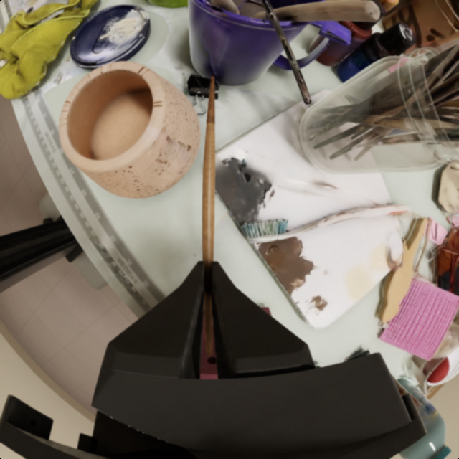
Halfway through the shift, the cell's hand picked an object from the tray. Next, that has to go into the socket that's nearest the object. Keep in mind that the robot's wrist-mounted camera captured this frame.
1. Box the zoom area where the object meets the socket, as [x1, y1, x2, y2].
[150, 280, 250, 380]
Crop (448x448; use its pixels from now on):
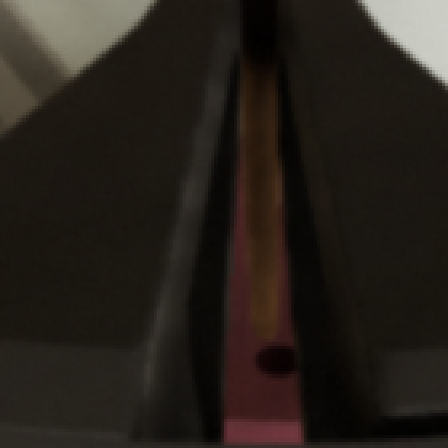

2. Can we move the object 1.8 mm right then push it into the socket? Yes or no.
No. Tilt the object's back end 2° towards the camera, pivoting on its leading end. Then make that move, and guide it straight in.
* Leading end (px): (265, 335)
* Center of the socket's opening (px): (279, 360)
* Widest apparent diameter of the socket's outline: 48 px
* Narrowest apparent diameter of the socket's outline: 31 px
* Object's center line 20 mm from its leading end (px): (263, 223)
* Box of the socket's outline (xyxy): [254, 345, 303, 376]
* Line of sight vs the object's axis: 50°
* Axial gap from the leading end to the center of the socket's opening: 5.1 mm
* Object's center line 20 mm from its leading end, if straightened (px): (261, 226)
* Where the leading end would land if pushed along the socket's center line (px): (266, 360)
